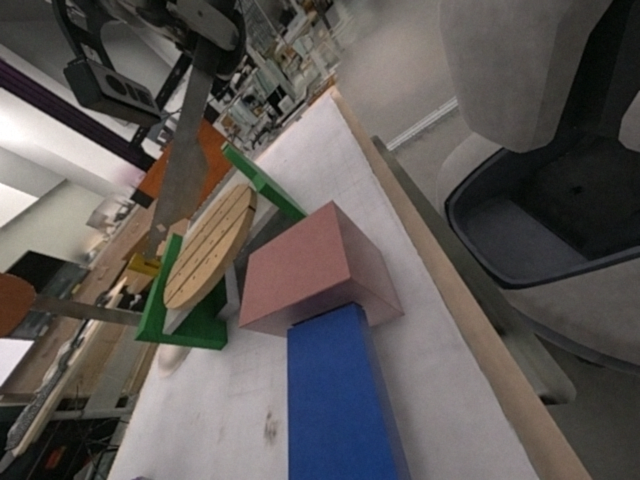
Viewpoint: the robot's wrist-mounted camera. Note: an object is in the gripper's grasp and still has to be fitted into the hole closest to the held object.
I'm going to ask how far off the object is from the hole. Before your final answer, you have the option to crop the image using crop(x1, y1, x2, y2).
crop(170, 190, 460, 480)
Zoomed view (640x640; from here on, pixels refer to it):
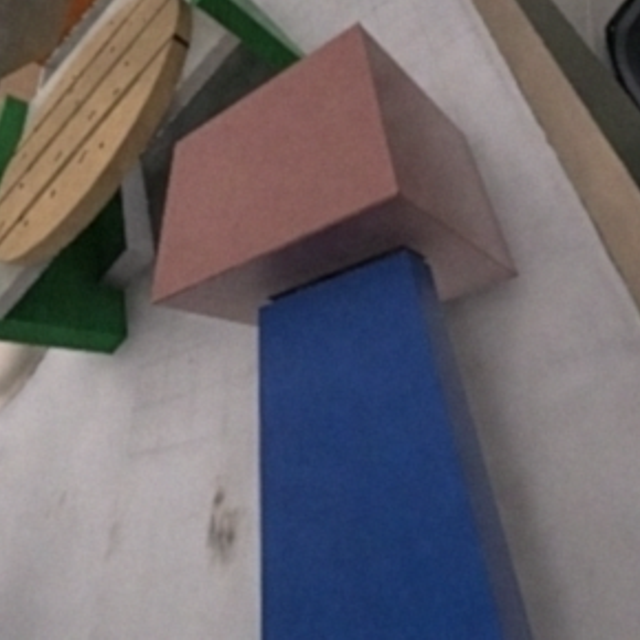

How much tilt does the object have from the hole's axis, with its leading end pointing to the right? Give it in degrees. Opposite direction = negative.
-1

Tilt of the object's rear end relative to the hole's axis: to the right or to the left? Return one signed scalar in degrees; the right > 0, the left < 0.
1

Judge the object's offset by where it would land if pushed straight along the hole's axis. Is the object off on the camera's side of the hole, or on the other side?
the camera's side

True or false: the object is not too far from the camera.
True

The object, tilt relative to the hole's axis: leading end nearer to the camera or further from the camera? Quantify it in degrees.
1 degree further
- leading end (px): [340, 286]
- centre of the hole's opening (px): [342, 279]
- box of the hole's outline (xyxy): [264, 243, 428, 307]
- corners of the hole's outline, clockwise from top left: [264, 298], [402, 243], [428, 258], [295, 307]
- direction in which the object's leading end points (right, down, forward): [-0.12, -0.74, 0.66]
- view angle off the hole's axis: 71 degrees

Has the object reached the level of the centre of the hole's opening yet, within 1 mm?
no
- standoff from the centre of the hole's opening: 0.0043 m
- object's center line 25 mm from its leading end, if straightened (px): [352, 391]
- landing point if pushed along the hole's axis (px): [338, 271]
